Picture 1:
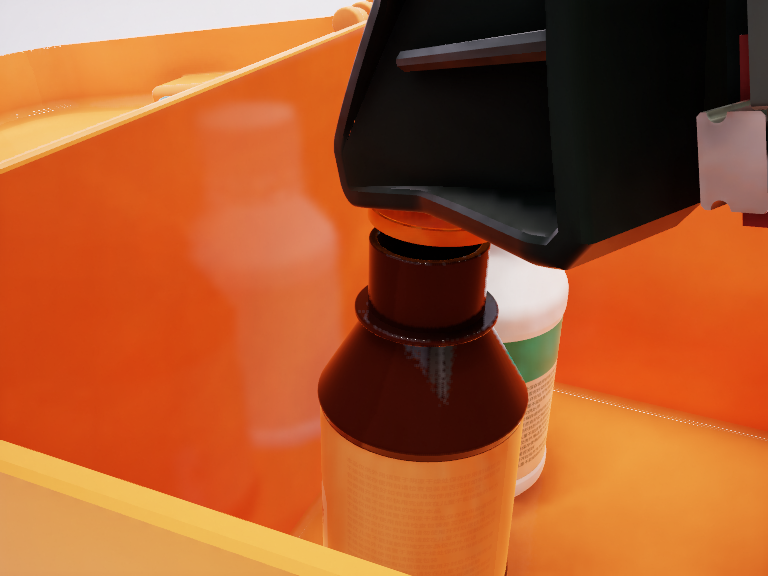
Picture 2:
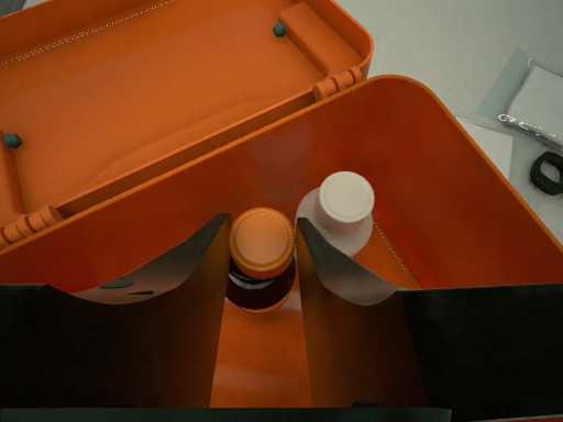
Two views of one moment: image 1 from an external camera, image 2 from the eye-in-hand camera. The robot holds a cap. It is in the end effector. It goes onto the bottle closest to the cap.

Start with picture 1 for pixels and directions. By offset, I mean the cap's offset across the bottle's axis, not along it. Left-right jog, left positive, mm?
1.8 mm
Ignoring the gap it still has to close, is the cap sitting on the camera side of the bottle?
No
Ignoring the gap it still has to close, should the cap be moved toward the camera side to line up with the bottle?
Yes
